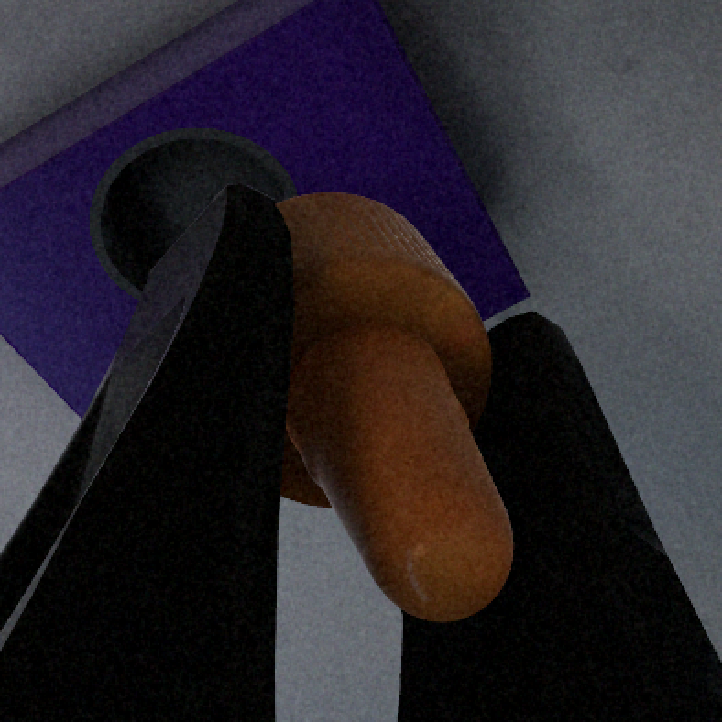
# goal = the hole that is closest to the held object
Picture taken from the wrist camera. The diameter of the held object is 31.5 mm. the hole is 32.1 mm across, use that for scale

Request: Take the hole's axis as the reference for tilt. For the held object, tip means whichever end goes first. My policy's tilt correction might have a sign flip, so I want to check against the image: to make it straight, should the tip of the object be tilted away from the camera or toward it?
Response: The tip should be tilted toward the camera.
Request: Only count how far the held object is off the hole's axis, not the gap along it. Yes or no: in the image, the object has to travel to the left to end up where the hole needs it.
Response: Yes
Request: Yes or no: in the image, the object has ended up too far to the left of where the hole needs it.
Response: No
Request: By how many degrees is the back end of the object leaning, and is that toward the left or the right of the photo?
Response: 5°, toward the right.
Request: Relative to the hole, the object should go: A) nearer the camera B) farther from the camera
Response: B
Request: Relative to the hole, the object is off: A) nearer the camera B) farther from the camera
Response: A
